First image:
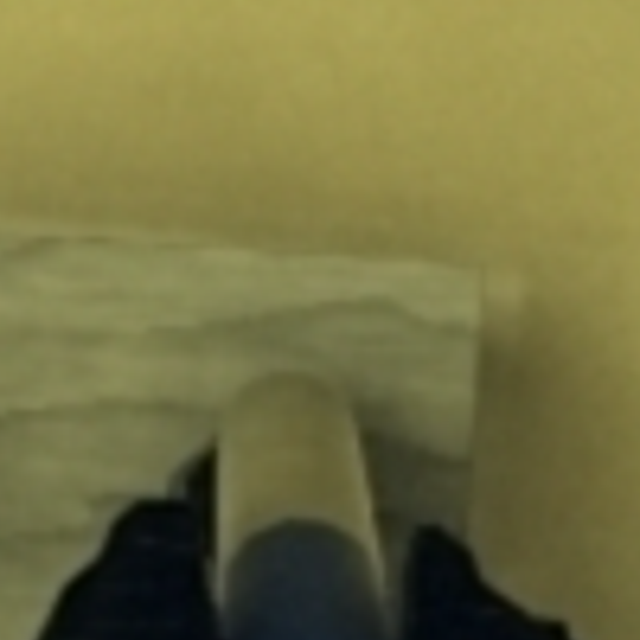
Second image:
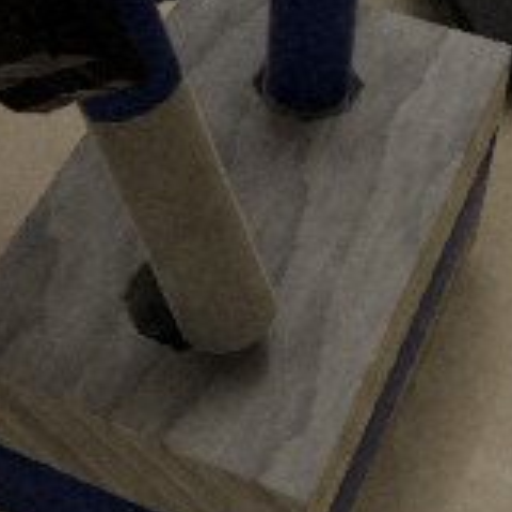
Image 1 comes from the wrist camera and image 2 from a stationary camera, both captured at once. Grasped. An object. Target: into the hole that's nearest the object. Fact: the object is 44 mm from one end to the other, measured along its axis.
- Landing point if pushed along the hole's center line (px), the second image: [229, 338]
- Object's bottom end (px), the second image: [230, 318]
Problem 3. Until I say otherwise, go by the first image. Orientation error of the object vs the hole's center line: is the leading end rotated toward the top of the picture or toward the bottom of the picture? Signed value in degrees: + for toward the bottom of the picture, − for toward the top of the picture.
-20
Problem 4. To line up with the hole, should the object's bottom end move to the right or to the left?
Left
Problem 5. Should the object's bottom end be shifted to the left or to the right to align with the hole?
Left
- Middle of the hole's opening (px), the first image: [246, 514]
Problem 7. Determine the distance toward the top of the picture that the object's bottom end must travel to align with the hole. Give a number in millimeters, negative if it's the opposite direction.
-5
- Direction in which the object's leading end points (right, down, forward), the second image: [0.36, 0.78, 0.51]
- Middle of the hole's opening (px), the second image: [182, 299]
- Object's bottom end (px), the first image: [286, 433]
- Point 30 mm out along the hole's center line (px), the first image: [247, 527]
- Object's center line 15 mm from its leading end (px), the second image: [176, 195]
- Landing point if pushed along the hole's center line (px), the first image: [285, 433]
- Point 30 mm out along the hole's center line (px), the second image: [186, 58]
